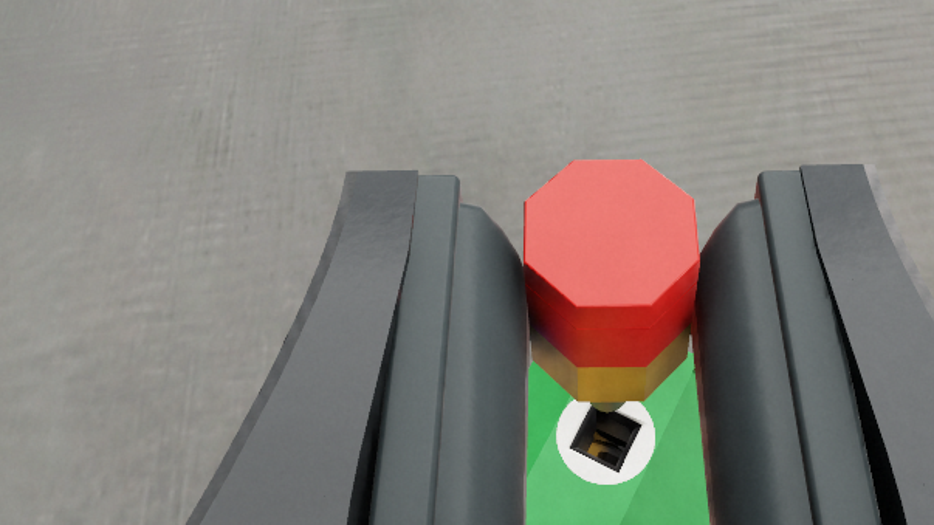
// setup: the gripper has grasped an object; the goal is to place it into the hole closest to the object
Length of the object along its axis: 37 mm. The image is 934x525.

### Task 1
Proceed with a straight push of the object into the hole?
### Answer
Not yet. Shift the object 3.5 mm away from the camera. Then push it straight in.
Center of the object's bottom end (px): (607, 398)
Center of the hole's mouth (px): (605, 435)
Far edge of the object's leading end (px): (606, 379)
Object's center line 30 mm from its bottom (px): (609, 267)
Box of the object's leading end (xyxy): [587, 379, 626, 417]
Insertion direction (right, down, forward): [0.06, 0.62, 0.78]
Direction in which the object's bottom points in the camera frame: [0.04, 0.63, 0.77]
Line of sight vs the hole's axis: 21 degrees
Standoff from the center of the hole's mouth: 20.3 mm
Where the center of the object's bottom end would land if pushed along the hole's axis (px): (607, 461)
